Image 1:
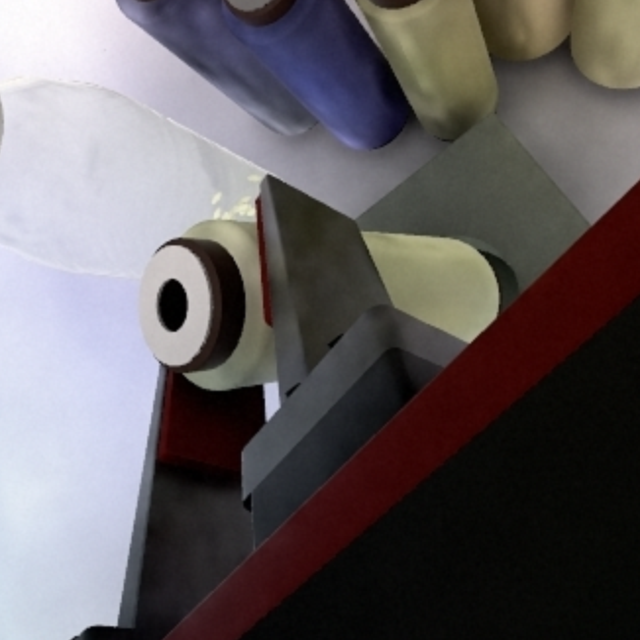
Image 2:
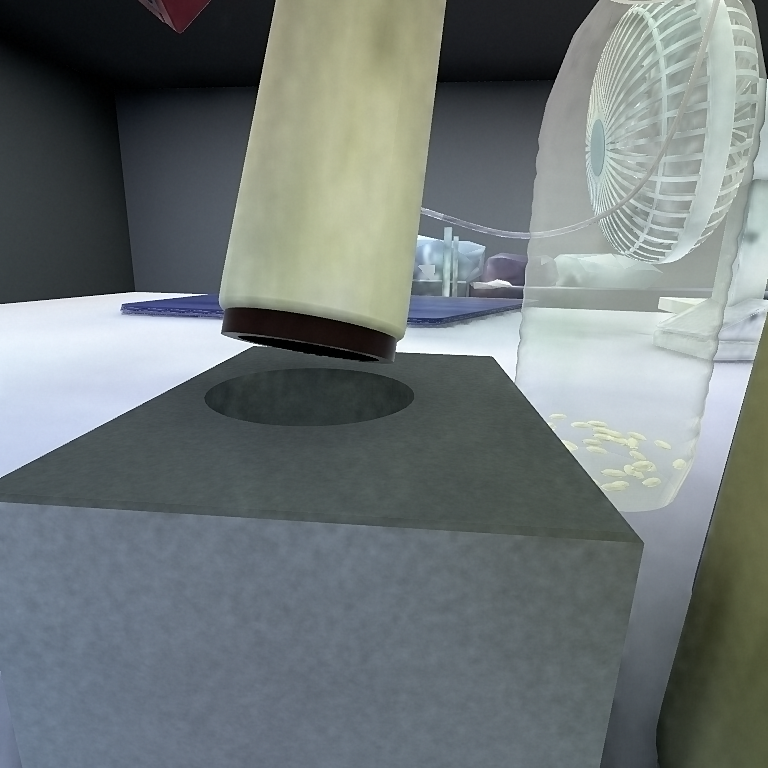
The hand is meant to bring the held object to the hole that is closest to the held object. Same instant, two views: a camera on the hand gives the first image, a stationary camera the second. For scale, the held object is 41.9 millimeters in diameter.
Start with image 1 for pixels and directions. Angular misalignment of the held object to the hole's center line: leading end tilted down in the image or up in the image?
up
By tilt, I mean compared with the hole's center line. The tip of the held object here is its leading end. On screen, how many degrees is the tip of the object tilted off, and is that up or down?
4°, up
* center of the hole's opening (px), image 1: (454, 297)
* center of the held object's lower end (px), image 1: (450, 296)
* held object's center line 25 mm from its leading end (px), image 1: (416, 297)
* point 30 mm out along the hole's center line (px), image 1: (439, 291)
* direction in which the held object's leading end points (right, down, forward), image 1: [0.63, 0.03, 0.77]
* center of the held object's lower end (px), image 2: (310, 349)
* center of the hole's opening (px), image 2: (312, 391)
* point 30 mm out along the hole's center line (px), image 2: (311, 258)
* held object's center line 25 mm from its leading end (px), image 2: (327, 242)
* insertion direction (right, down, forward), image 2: [-0.03, 0.97, 0.26]
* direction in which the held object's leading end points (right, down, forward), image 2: [-0.16, 0.99, -0.02]
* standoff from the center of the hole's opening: 9.9 mm
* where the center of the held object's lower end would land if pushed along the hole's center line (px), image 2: (310, 391)
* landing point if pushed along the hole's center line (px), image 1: (455, 298)
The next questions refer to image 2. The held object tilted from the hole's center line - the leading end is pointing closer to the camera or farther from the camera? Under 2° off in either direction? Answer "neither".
closer
